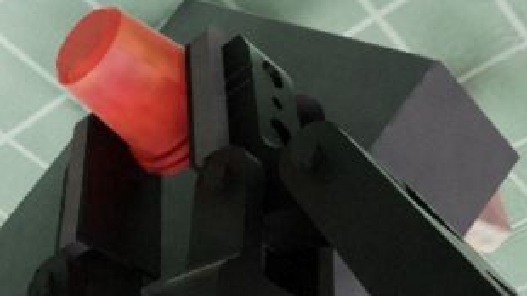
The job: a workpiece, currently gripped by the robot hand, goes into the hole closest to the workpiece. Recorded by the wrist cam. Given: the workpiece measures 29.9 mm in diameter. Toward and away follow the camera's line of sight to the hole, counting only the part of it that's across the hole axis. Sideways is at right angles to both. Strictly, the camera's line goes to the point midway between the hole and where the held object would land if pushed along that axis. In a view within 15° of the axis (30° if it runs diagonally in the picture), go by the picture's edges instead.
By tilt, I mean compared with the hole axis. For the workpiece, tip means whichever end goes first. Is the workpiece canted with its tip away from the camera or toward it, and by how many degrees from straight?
Tip away from the camera, 4°
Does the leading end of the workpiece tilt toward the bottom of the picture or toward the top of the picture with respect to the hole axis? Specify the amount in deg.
up, 4°
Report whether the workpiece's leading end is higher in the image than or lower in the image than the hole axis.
lower
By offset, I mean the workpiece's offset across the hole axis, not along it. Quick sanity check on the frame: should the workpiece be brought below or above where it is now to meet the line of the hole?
Above
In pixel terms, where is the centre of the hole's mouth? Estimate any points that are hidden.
x=273, y=145
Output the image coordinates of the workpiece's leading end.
x=186, y=117
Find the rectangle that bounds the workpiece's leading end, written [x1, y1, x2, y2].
[140, 62, 236, 175]
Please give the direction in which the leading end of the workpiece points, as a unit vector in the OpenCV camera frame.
[0.64, 0.51, 0.57]
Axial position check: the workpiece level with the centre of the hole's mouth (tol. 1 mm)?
no
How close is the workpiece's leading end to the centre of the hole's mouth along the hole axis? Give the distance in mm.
24.8 mm
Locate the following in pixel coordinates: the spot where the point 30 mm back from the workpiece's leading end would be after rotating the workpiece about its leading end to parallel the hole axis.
x=90, y=35
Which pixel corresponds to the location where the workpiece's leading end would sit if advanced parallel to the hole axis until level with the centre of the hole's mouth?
x=255, y=175
